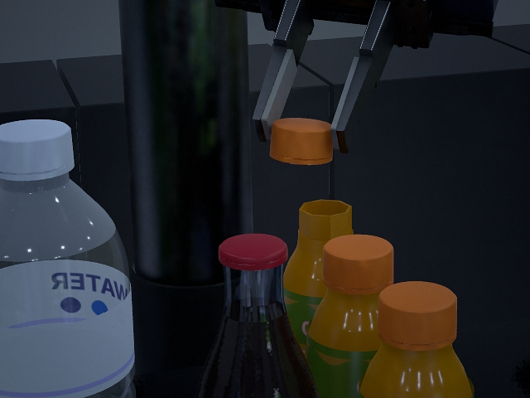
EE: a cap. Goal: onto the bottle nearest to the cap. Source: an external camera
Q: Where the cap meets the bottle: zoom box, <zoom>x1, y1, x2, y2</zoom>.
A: <zoom>250, 110, 430, 290</zoom>
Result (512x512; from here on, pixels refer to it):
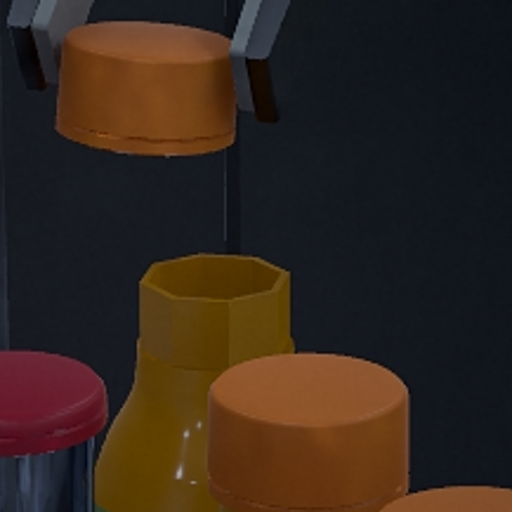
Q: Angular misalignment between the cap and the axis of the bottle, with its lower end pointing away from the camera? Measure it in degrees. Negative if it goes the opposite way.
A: -3
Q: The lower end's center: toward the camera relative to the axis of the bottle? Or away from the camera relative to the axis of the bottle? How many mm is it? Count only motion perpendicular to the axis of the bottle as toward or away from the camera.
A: away, 16 mm
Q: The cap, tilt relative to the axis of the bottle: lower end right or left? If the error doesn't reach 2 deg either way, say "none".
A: left
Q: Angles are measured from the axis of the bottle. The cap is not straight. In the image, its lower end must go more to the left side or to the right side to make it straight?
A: right
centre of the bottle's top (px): (215, 277)
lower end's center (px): (144, 135)
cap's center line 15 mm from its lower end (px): (150, 54)
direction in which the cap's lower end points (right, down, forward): [-0.06, 0.96, 0.27]
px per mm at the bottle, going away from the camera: 1.8
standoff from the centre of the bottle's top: 22 mm
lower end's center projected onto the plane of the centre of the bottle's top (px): (146, 250)
